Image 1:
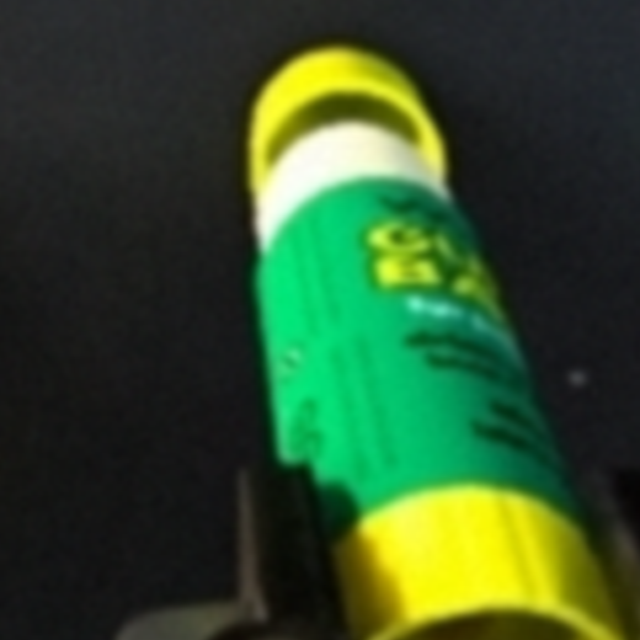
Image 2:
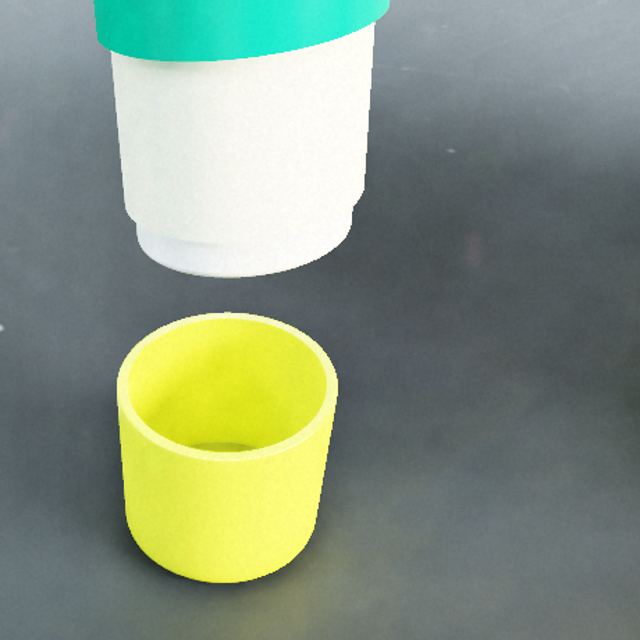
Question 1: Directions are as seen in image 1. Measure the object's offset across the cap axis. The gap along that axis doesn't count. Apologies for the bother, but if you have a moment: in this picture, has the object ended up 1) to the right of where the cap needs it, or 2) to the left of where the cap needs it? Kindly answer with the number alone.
2
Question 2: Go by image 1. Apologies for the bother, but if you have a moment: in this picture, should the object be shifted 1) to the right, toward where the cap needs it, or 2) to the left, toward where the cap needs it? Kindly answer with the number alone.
1
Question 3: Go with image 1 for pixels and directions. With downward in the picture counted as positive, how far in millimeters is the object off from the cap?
-2.7 mm
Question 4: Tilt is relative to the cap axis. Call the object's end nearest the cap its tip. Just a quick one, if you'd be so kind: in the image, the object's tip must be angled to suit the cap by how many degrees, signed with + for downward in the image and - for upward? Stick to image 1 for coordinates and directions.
+10°
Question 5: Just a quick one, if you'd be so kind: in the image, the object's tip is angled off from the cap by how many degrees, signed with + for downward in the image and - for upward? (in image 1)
-10°
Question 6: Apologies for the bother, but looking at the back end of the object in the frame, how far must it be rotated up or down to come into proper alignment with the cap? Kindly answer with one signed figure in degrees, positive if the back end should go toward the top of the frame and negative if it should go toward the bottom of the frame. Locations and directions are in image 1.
+10°
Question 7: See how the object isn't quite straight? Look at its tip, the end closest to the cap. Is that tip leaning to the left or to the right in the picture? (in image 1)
Left
